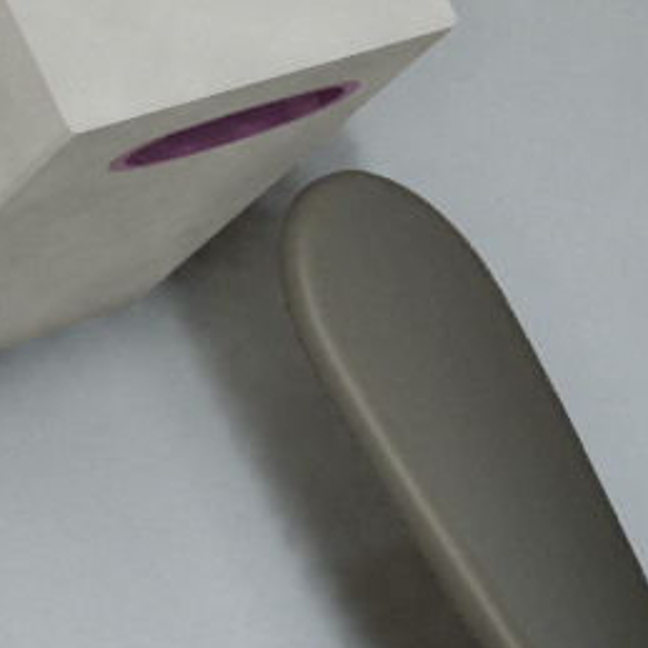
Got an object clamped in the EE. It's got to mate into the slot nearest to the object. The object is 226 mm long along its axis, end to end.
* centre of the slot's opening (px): (235, 127)
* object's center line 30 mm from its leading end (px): (505, 520)
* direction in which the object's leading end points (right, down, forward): [-0.46, -0.86, 0.24]
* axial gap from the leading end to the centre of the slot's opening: 6.6 mm
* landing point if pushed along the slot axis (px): (286, 101)
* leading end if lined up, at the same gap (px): (272, 201)
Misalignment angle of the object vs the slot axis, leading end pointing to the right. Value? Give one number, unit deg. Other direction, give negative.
-1
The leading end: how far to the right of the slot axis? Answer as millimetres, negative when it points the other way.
4.5
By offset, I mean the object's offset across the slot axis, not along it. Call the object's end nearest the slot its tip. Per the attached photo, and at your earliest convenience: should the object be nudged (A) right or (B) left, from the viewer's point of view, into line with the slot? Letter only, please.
B
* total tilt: 1°
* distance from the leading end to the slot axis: 4.5 mm
